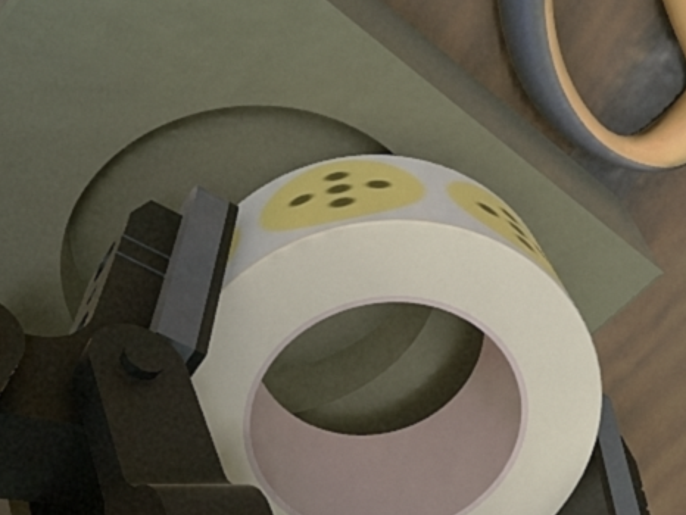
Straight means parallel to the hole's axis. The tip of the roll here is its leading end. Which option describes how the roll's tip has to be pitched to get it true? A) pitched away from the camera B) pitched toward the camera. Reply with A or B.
B
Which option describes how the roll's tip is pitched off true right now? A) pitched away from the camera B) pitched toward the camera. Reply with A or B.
A
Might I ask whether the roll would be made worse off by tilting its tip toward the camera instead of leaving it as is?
No
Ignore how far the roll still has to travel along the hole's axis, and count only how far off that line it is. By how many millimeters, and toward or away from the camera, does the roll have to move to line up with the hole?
2.1 mm toward the camera.
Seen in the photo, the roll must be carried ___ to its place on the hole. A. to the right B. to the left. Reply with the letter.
B
